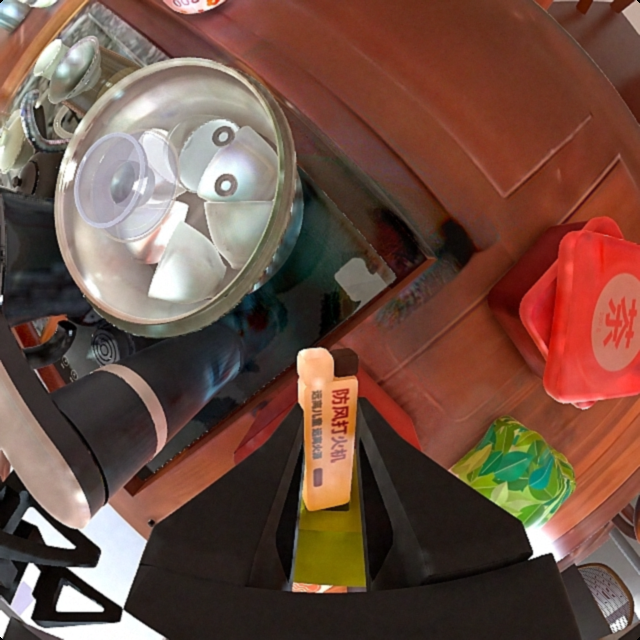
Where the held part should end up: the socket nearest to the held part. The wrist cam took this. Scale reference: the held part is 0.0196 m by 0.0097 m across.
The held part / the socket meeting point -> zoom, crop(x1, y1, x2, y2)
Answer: crop(210, 380, 420, 590)
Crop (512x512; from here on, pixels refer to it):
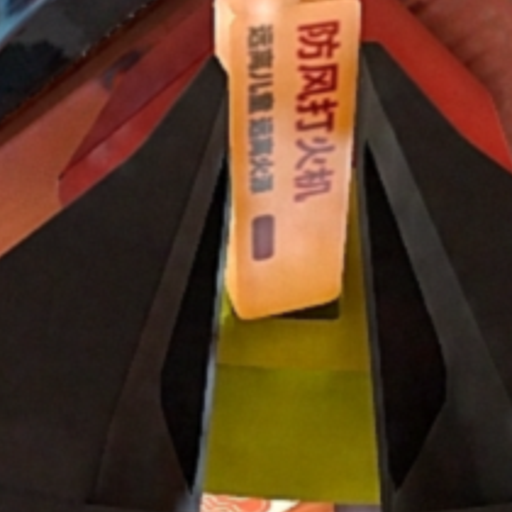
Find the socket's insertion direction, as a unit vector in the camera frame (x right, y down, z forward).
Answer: [0.02, 0.98, 0.18]
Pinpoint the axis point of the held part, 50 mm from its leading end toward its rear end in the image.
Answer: (286, 71)
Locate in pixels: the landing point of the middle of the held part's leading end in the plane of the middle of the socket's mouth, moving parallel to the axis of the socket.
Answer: (283, 305)
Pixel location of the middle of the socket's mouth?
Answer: (282, 295)
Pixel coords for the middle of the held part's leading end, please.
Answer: (282, 295)
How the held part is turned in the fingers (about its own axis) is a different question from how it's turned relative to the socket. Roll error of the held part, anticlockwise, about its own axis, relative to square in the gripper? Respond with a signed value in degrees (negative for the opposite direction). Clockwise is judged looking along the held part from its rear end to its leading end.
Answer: 17
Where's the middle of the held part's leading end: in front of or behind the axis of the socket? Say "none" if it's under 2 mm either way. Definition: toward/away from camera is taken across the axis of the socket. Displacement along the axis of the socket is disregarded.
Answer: in front
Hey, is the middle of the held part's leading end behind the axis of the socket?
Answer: no
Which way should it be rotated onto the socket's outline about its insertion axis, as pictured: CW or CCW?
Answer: CW
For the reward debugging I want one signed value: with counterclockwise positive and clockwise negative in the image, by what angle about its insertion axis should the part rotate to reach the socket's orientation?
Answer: -22°
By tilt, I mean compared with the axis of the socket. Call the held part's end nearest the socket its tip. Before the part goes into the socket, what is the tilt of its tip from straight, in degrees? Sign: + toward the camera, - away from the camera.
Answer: -5°
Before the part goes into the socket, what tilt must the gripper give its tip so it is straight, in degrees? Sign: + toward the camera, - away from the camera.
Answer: +5°
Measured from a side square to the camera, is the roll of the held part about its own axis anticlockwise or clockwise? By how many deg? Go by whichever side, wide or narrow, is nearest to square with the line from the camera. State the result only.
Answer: anticlockwise, 17°
